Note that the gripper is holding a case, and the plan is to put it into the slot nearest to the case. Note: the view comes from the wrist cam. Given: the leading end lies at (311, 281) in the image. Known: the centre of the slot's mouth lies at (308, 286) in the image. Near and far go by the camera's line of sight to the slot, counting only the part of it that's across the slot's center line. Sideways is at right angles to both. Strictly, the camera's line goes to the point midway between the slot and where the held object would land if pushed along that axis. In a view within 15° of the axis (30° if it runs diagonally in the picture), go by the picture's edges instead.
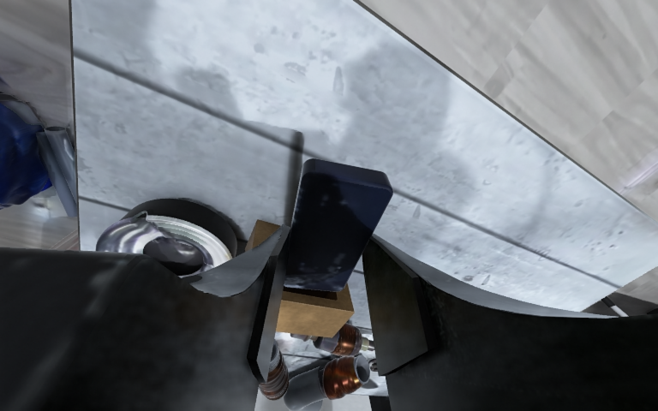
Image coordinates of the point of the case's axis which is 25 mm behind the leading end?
(320, 258)
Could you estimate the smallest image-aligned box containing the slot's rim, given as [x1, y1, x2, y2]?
[278, 272, 337, 300]
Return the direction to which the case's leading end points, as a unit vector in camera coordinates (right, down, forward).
[-0.24, 0.75, 0.62]
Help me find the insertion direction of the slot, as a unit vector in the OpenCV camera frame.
[-0.45, 0.77, 0.46]
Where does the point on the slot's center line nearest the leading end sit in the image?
(311, 282)
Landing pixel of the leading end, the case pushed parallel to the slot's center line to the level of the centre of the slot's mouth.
(308, 285)
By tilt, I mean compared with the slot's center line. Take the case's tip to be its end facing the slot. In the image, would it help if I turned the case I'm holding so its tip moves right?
No
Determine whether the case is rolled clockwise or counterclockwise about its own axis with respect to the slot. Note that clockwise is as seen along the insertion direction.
Clockwise
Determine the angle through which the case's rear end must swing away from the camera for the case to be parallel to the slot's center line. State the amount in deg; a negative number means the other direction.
13
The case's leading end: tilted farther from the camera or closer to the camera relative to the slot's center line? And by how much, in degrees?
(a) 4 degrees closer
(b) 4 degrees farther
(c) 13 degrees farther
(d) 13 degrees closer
c
